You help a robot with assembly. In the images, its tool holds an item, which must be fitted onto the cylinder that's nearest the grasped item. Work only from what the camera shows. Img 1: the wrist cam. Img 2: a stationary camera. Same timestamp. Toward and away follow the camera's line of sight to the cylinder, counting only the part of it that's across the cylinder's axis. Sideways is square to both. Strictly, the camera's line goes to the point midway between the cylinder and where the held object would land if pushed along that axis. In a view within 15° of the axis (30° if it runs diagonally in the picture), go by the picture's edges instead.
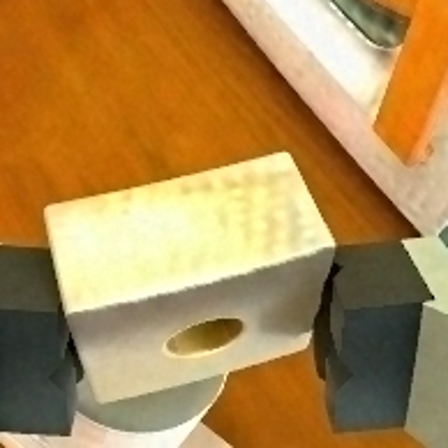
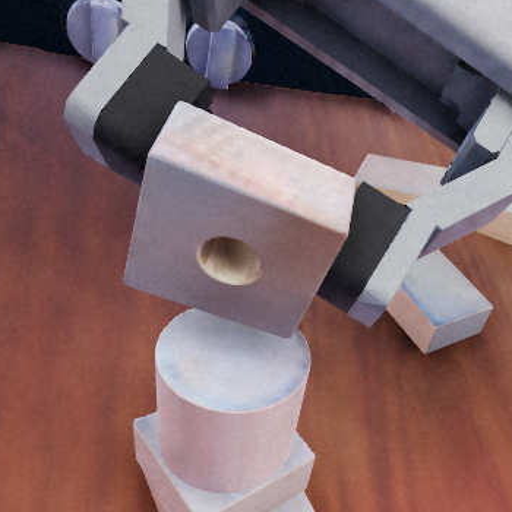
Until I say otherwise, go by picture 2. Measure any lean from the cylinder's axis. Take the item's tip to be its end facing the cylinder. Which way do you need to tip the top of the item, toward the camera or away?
away
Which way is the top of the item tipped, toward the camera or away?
toward
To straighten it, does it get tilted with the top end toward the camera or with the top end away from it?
Top away
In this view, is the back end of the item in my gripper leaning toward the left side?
No
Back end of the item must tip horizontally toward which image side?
Left
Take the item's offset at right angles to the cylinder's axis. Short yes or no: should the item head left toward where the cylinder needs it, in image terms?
No
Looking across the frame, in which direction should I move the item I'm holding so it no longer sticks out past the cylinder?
To the right.
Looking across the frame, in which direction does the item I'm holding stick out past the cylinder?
To the left.
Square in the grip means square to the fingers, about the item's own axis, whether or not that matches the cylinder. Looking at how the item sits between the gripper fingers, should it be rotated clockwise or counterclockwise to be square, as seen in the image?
Clockwise
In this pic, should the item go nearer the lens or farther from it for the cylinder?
Nearer
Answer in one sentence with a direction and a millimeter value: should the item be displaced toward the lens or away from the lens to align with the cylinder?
It should be displaced 4.8 mm toward the lens.
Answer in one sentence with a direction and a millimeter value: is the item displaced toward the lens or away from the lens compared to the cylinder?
It is displaced 4.8 mm away from the lens.
